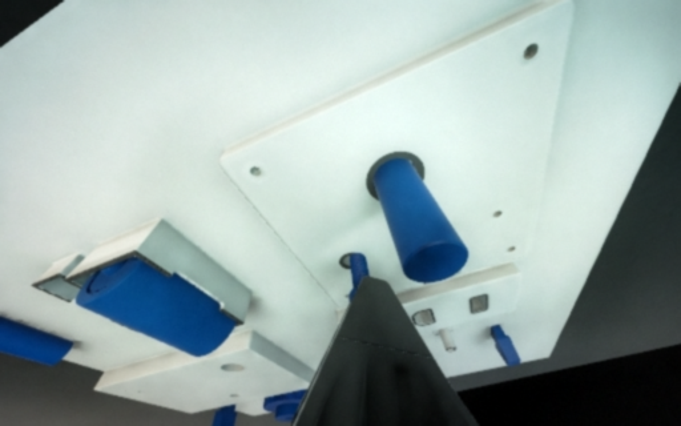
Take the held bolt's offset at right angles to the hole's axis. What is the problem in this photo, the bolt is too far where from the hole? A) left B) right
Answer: B

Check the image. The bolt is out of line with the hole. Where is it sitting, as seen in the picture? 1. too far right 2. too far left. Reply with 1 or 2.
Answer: 1

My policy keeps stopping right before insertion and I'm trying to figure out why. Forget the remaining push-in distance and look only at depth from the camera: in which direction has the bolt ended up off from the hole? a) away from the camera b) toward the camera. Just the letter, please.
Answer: b

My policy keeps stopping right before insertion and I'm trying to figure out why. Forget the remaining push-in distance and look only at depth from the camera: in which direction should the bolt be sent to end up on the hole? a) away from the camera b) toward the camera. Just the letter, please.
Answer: a
